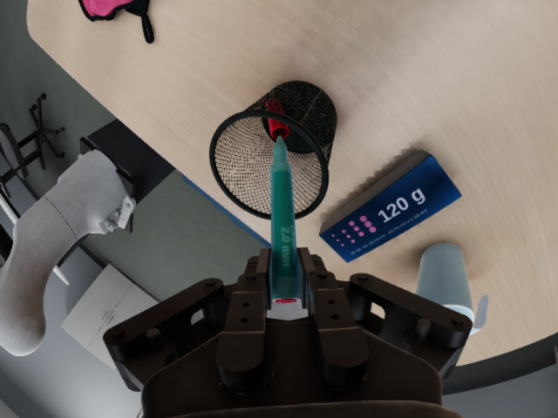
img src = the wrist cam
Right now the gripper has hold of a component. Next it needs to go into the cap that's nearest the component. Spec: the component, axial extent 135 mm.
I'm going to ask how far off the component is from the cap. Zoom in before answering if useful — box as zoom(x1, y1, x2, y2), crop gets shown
zoom(240, 80, 340, 180)
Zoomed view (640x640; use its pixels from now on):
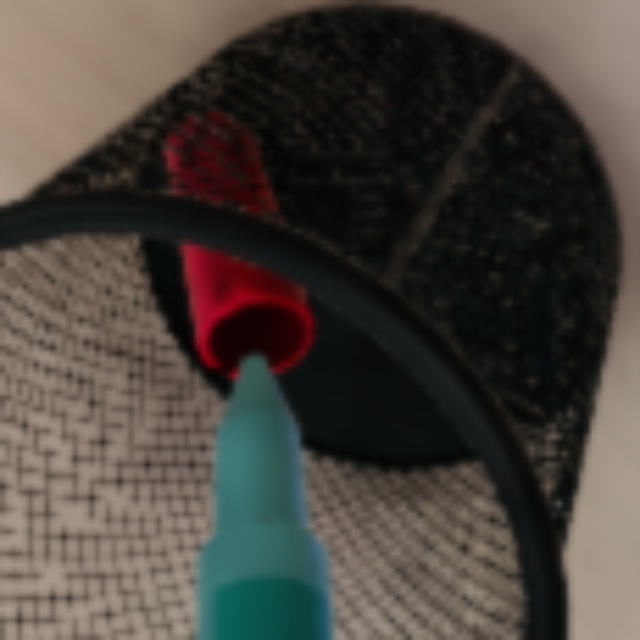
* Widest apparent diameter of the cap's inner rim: 100 px
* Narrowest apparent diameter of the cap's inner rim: 67 px
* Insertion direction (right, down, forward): [-0.17, -0.88, 0.44]

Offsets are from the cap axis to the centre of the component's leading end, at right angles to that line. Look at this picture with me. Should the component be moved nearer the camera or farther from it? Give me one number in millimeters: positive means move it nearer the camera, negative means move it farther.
-4 mm

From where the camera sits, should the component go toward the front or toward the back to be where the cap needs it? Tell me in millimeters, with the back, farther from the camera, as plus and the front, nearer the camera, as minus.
+4 mm
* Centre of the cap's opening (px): (257, 338)
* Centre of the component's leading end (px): (254, 360)
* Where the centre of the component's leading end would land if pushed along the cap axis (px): (244, 320)
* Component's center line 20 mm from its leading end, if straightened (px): (281, 474)
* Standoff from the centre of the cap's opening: 8 mm
